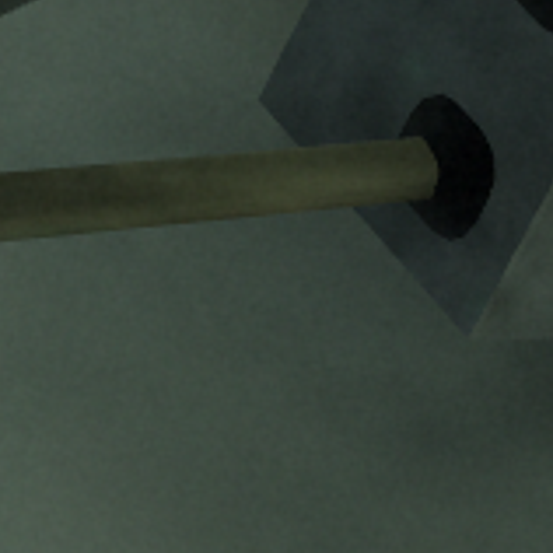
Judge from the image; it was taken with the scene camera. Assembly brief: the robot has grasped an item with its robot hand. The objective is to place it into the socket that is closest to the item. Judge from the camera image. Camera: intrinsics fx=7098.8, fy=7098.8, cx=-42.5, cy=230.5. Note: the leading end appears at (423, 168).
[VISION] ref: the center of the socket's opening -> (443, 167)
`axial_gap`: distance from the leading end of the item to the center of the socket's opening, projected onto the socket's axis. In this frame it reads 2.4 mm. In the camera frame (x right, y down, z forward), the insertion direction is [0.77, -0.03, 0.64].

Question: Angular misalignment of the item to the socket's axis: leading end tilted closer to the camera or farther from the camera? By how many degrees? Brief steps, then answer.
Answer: If it were straight, the item would be seen about 46° from end-on
It's seen about 63° from end-on
Its tail end leans 63 - 46 = 17° farther from the camera, so its leading end points closer to the camera
Answer: 17 degrees closer
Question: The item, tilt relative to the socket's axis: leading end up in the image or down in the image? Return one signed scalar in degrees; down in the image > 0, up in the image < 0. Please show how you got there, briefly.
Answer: Leading end at (423, 168)
30 mm back along its center line: (85, 198)
If it were straight, that would be at (144, 178)
The difference has a component of 18.1 px down in the image
At about 12.78 px/mm, that's 18.1 / 12.78 = 1.4 mm
Its tail end leans asin(1.4 / 30) = 3° that way, so its leading end points up in the image
Answer: -3
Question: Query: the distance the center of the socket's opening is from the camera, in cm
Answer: 57.4 cm
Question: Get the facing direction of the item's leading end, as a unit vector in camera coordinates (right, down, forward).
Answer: [0.91, -0.08, 0.40]
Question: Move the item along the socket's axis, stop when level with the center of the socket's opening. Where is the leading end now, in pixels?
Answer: (444, 167)
